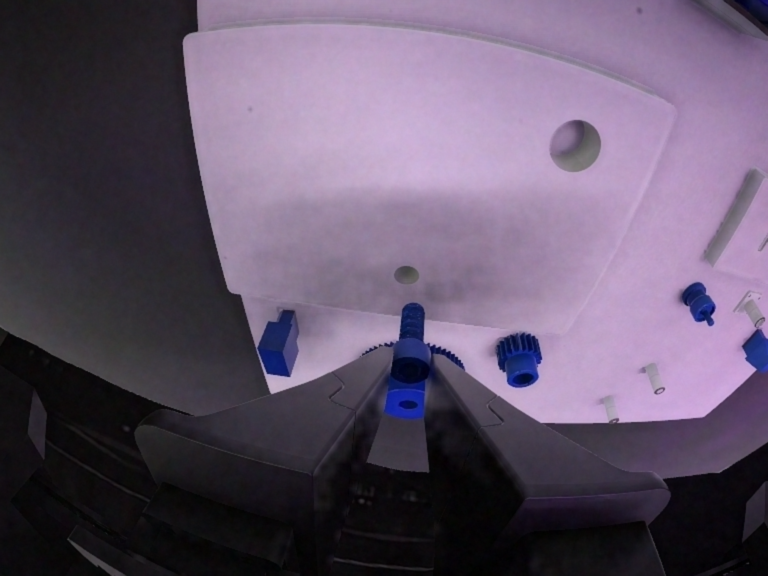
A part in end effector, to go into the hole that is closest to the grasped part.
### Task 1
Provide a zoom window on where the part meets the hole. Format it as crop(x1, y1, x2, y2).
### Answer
crop(360, 240, 510, 390)
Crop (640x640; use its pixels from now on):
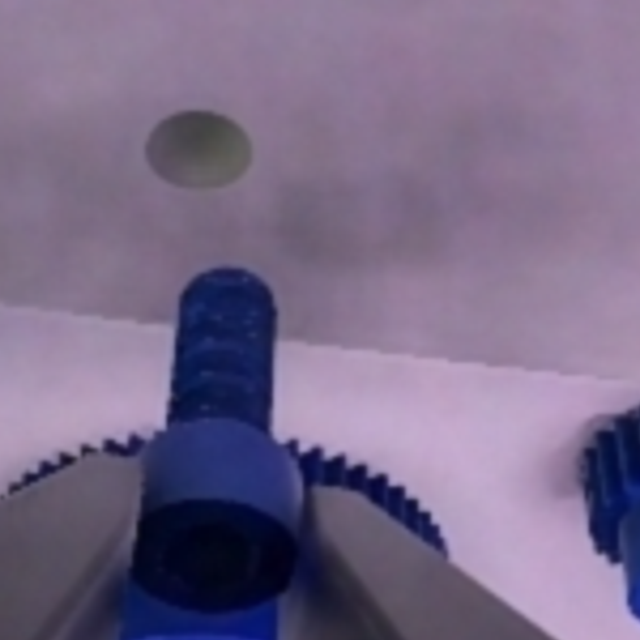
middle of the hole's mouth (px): (199, 153)
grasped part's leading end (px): (228, 305)
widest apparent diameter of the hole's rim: 105 px
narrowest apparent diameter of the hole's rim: 79 px
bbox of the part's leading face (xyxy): [180, 266, 276, 341]
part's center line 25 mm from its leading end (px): (217, 523)
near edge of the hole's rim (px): (201, 112)
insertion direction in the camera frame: [0.10, -0.68, 0.72]
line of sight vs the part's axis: 39°
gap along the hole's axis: 10 mm
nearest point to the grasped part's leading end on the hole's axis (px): (193, 230)
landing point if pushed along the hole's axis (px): (232, 227)
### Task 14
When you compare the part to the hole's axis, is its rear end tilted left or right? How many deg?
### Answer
0°
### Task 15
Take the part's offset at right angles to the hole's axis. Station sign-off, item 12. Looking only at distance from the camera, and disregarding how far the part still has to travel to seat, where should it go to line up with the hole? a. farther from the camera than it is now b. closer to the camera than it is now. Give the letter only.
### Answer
b
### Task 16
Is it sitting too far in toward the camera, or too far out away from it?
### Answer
Too far out away from it
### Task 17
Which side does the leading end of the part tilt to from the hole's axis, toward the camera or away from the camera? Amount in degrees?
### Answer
away, 7°
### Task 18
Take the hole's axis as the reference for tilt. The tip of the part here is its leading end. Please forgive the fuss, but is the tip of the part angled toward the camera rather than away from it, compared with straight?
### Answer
No
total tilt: 7°
